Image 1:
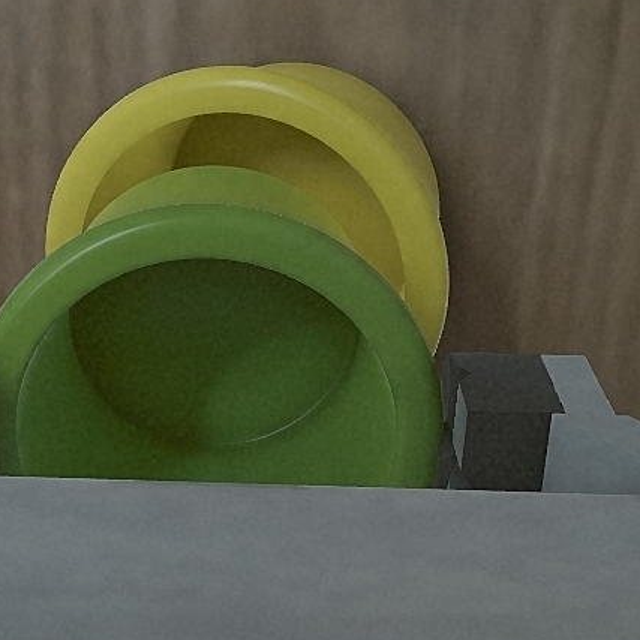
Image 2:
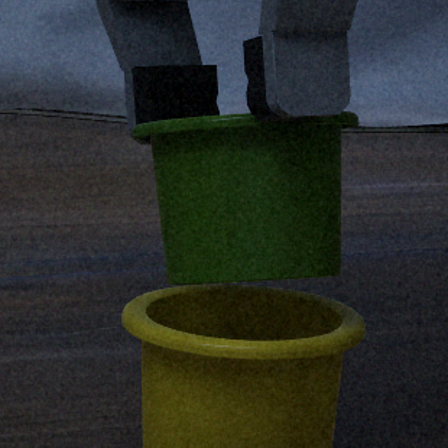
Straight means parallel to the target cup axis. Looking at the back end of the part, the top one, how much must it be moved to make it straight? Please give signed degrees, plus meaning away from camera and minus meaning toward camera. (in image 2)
-13.3°
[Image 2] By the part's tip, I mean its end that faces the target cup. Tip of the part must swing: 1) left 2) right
1
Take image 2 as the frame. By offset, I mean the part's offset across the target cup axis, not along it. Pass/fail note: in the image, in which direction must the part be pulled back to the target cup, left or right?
Left
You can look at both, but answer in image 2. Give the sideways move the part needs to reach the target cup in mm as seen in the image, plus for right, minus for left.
-2 mm
